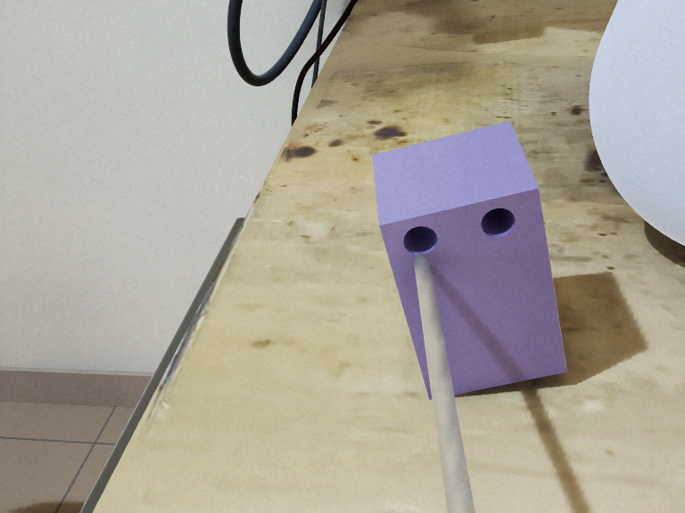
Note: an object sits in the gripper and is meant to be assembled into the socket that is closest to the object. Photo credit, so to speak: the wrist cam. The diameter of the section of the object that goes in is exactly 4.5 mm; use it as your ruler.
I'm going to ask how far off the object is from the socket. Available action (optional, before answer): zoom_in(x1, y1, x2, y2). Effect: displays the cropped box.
zoom_in(350, 210, 480, 340)
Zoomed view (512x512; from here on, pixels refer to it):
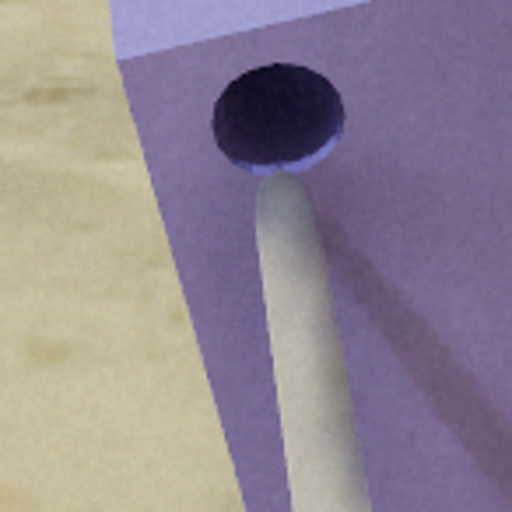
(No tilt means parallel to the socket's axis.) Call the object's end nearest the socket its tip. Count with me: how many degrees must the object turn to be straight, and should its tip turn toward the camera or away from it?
12 degrees, toward the camera.
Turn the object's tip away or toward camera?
toward
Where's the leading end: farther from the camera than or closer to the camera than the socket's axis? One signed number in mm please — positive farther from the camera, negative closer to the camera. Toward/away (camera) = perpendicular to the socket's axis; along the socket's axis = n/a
4.6
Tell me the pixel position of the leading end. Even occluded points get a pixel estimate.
(279, 175)
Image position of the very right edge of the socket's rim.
(345, 109)
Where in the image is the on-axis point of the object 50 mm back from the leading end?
(329, 489)
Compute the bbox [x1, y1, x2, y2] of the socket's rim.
[211, 63, 345, 176]
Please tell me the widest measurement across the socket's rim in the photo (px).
135 px
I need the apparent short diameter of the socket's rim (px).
111 px
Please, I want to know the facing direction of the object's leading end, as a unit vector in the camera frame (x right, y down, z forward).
[0.03, -0.37, 0.93]
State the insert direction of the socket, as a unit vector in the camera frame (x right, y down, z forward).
[-0.01, -0.55, 0.83]
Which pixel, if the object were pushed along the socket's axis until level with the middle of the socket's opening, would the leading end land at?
(279, 173)
